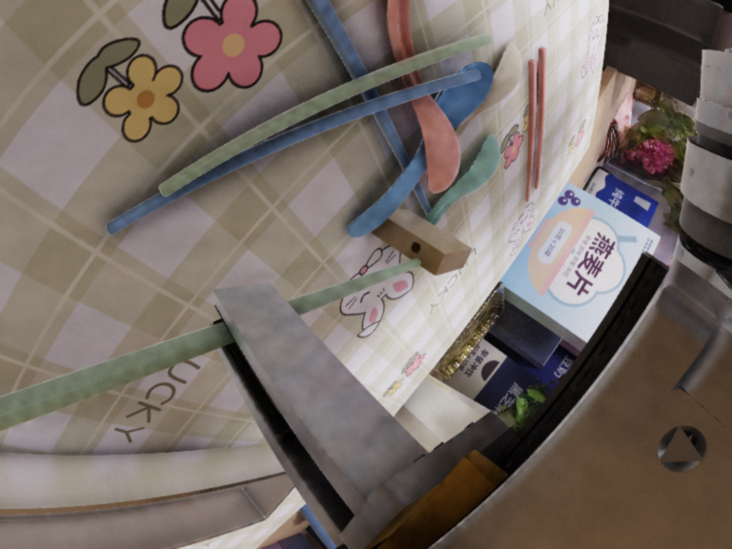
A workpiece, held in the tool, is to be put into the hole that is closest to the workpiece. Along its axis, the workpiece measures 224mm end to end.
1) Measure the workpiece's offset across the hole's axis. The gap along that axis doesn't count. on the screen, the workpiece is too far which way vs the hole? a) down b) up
a
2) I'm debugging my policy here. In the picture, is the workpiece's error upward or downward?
Downward
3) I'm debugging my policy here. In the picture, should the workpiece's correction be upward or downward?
Upward
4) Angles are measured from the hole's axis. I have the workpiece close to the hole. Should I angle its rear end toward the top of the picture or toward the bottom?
Top
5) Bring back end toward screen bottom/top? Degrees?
Toward screen top, 4°
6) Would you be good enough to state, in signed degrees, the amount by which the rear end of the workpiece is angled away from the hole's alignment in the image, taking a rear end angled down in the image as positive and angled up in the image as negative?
+4°
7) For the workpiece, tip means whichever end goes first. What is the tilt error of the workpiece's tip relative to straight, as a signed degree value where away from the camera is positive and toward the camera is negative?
+3°
